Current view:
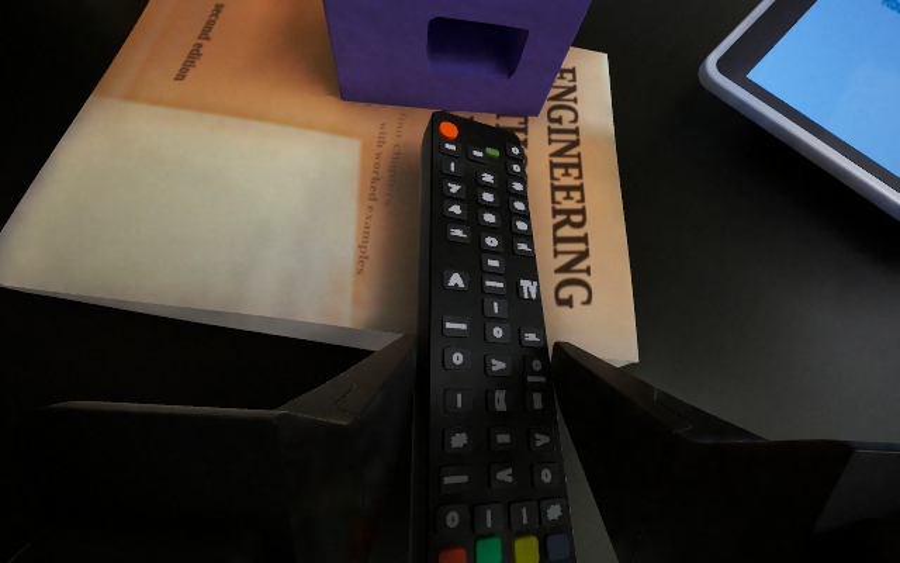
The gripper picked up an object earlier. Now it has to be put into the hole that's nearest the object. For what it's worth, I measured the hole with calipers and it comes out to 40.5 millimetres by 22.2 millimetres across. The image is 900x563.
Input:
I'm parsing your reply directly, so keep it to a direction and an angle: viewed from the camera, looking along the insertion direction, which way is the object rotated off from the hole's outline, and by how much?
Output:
clockwise 13°
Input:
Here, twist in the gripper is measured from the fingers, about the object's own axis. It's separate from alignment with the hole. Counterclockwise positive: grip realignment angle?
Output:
+20°
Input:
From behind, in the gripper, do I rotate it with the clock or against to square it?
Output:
against
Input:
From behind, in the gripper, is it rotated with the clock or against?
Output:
with
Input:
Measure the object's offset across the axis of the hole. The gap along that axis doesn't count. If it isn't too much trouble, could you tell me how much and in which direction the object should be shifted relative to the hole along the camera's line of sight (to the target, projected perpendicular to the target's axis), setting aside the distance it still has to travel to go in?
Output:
12.6 mm toward the camera
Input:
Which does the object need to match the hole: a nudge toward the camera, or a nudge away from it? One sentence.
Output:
It needs a nudge toward the camera.
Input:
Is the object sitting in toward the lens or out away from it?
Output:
out
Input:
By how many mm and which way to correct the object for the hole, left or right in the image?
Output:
4.8 mm right
